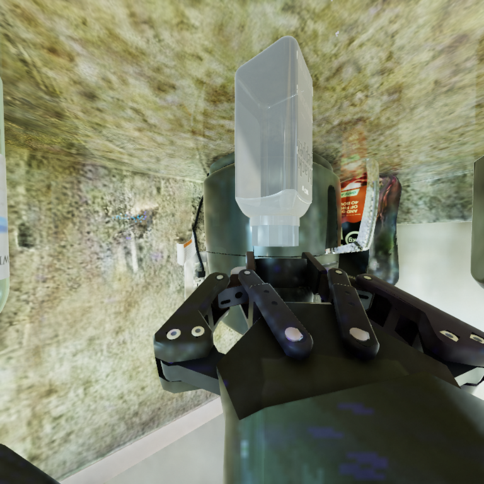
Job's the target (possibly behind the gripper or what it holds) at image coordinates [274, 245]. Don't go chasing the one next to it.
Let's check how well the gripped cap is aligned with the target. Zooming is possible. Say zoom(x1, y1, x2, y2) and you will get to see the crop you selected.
zoom(240, 210, 350, 320)
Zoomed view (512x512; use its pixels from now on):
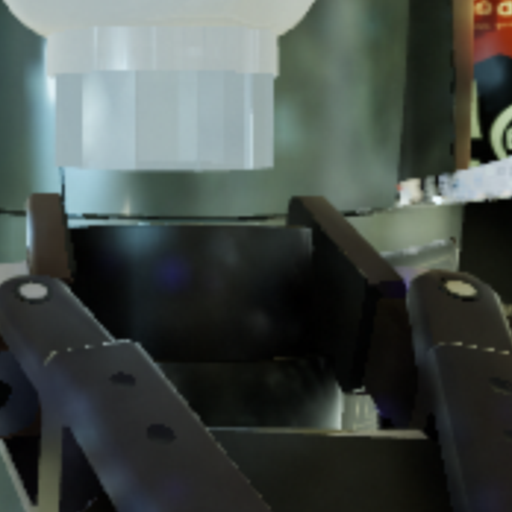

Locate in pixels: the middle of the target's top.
(159, 165)

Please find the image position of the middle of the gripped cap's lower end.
(181, 228)

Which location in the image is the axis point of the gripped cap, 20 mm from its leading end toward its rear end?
(184, 334)

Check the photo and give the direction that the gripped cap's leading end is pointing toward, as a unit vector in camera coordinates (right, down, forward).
[0.00, -0.99, 0.15]

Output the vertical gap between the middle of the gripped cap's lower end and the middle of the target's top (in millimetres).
12 mm

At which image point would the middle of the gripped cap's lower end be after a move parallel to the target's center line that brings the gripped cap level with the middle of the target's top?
(181, 165)

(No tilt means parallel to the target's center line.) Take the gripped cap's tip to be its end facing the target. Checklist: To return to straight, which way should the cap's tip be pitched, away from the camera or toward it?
The tip should be pitched 10° toward the camera.

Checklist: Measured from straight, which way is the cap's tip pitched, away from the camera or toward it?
The tip is pitched 10° away from the camera.

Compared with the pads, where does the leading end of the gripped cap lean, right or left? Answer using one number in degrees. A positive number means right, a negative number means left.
0

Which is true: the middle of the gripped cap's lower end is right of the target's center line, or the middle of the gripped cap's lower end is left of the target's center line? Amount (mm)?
Right, 4 mm

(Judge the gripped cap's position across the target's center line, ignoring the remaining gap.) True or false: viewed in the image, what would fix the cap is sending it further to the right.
False
